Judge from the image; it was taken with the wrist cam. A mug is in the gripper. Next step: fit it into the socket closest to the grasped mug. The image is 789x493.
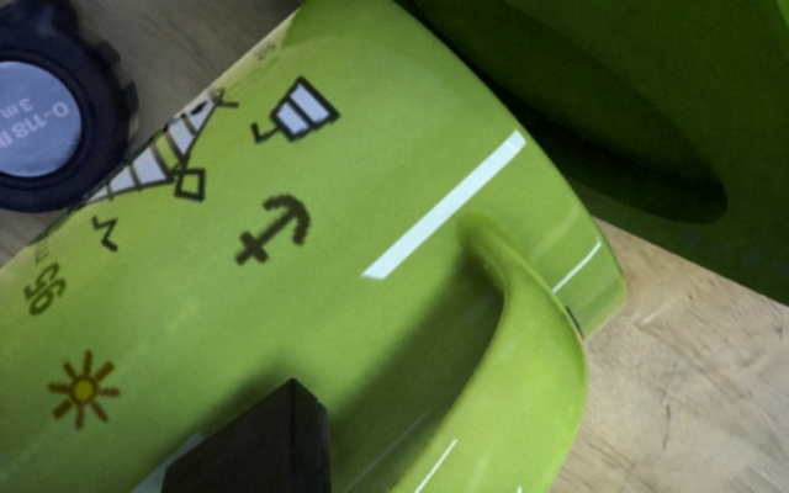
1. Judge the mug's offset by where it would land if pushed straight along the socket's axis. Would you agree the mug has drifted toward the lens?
Yes

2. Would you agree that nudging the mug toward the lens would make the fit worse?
Yes

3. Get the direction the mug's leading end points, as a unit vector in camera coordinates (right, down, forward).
[0.75, -0.67, 0.02]

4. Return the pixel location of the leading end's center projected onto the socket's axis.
(489, 164)

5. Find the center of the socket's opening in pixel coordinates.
(531, 104)

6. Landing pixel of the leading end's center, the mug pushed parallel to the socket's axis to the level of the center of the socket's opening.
(517, 87)

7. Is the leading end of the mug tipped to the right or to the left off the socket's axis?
Right

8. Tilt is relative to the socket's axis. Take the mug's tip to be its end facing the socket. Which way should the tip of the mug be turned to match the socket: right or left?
Left

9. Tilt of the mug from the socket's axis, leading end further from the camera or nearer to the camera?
Further

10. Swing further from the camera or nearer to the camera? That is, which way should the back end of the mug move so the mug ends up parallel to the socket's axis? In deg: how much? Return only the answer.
Further, 2°
